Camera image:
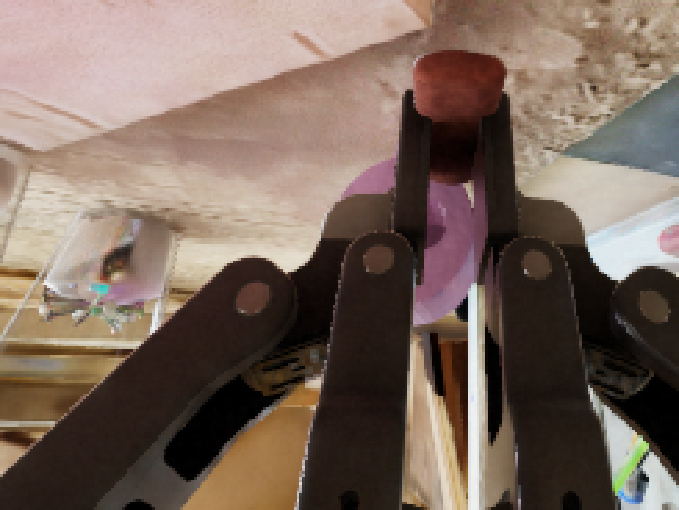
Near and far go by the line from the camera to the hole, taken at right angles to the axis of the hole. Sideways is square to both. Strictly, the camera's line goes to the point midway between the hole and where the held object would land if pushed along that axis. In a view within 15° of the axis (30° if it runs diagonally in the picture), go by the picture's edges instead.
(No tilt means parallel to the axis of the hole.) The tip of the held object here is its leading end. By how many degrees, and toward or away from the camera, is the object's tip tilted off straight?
4.3 degrees, toward the camera.

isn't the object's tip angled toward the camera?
yes

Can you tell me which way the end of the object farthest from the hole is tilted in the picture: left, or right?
Right

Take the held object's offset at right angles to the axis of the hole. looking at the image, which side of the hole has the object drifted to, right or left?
right

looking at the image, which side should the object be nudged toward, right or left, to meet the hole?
left

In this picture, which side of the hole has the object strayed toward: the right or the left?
It has strayed toward the right.

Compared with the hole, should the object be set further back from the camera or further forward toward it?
Further forward

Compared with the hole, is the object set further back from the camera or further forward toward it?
Further back
